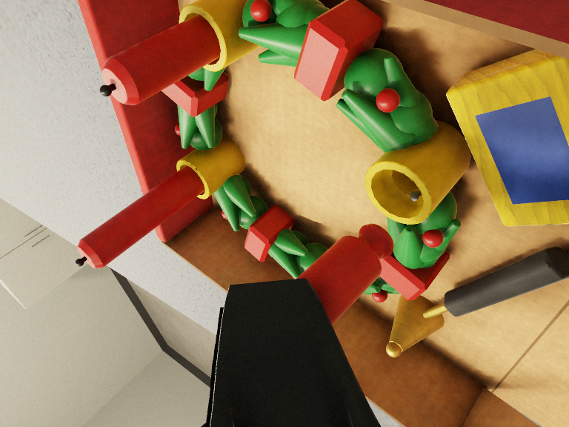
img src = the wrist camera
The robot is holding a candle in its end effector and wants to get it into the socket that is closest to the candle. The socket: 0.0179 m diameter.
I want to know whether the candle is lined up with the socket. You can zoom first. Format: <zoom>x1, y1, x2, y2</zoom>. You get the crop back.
<zoom>290, 120, 480, 310</zoom>
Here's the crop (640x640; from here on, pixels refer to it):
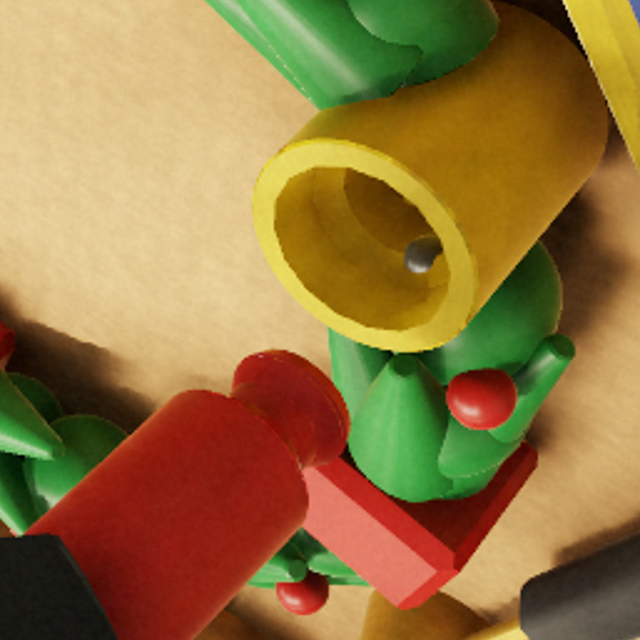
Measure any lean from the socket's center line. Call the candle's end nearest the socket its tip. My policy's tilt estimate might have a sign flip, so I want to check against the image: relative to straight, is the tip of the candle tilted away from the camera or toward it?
The tip is tilted toward the camera.
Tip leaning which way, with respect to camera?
Toward the camera.
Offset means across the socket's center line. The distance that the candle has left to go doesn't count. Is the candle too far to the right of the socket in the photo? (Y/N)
Y
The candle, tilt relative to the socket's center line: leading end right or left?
Right
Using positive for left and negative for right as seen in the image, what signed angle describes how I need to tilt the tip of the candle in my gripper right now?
3°
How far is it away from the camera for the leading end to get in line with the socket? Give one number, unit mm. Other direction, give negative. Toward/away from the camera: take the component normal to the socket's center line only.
-5
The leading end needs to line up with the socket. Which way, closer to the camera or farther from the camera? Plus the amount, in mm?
Closer, 5 mm
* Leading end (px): (300, 397)
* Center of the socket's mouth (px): (358, 250)
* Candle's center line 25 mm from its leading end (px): (126, 568)
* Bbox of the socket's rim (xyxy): [274, 166, 449, 330]
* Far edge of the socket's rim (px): (316, 298)
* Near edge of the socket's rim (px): (405, 196)
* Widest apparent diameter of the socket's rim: 199 px
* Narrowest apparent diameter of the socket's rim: 133 px
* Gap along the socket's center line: 14 mm
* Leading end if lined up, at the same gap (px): (280, 334)
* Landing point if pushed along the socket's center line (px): (376, 312)
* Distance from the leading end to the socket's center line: 7 mm
